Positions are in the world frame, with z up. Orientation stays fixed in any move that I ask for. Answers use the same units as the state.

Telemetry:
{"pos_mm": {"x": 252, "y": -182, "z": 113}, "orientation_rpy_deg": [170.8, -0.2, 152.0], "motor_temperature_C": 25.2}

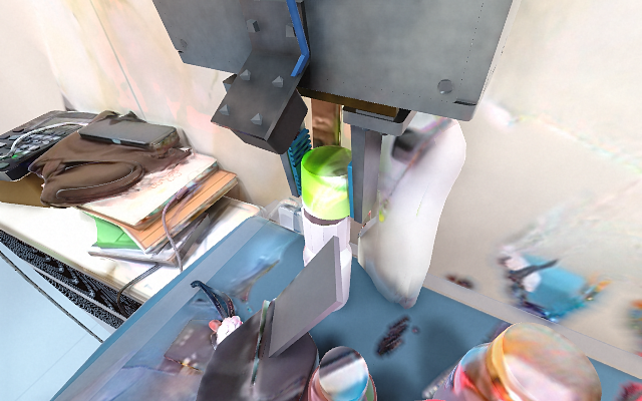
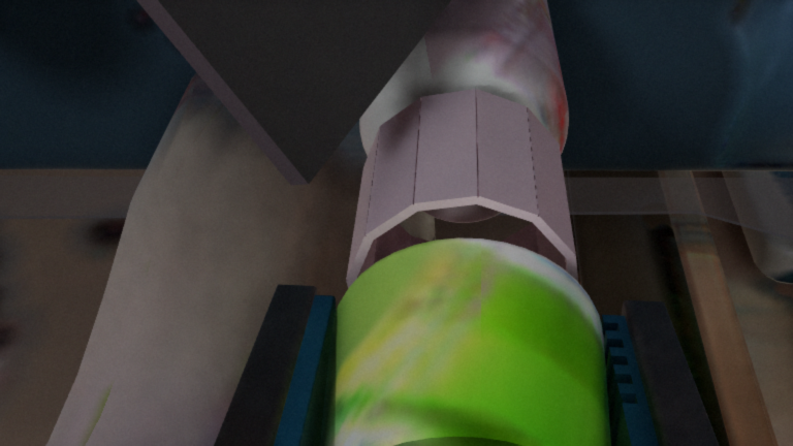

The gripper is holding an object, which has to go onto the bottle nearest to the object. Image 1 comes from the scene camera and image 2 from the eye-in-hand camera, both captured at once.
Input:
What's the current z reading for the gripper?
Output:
113

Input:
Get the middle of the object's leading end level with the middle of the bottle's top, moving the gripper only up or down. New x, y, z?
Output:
{"x": 252, "y": -182, "z": 111}

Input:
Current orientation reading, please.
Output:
[170.8, -0.2, 152.0]
